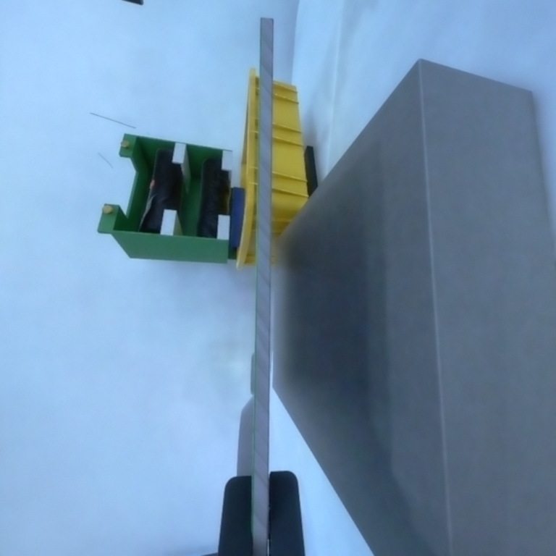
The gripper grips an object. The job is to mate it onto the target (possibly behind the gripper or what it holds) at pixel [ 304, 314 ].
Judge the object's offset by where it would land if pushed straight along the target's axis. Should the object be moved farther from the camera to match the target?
Yes
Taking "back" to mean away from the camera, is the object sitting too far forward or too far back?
too far forward
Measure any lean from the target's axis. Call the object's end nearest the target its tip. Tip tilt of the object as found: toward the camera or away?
As found, the tip is tilted 9° toward the camera.
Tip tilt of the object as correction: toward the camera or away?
As correction, the tip should be tilted 9° away from the camera.
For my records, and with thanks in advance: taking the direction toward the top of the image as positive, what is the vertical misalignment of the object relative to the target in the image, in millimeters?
+3.8 mm
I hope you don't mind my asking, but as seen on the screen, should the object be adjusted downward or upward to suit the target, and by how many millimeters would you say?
Downward, 3.8 mm
